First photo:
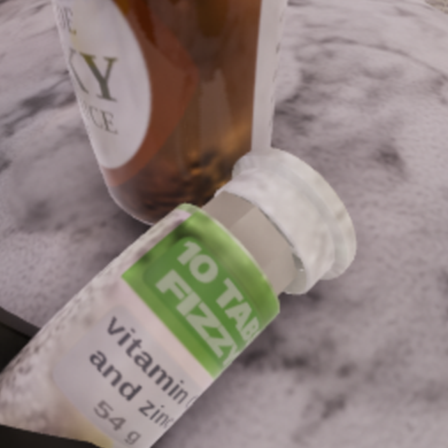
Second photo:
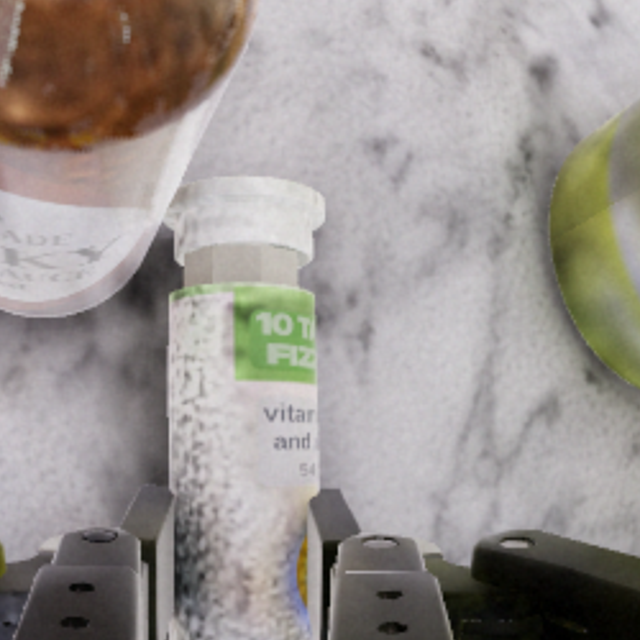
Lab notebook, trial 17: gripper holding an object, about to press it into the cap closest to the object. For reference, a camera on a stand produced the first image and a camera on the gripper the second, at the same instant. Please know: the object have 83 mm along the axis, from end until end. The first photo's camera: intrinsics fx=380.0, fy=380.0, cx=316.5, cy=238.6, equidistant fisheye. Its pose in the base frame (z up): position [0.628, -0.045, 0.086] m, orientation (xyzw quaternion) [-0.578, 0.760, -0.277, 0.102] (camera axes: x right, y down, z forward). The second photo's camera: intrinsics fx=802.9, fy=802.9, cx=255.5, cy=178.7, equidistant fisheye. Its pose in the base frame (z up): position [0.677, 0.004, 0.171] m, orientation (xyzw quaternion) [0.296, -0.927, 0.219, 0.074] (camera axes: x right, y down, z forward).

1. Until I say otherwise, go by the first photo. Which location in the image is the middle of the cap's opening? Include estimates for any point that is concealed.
x=257, y=245
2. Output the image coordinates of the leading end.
x=254, y=237
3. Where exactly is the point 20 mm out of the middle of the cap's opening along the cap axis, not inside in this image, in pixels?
x=188, y=309
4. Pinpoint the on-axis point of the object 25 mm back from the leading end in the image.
x=164, y=320
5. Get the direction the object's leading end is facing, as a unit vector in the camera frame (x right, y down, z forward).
[0.62, -0.62, 0.48]
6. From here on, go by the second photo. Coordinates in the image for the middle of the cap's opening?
x=243, y=260
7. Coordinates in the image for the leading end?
x=242, y=257
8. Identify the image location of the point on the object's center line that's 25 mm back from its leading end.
x=242, y=381
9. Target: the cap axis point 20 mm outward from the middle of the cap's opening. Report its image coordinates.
x=243, y=356
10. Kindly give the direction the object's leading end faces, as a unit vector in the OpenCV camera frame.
[-0.01, -0.94, 0.33]
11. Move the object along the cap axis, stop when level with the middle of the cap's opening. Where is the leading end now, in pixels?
x=242, y=256
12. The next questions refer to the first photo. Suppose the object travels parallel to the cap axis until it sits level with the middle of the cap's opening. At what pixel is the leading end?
x=254, y=236
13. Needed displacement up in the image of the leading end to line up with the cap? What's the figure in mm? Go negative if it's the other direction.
-1.8
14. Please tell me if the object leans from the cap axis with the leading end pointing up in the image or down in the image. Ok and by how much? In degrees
0.5° up
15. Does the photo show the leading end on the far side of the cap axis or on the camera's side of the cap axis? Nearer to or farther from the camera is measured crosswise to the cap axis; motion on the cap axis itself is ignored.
Camera's side
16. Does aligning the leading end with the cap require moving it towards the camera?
No
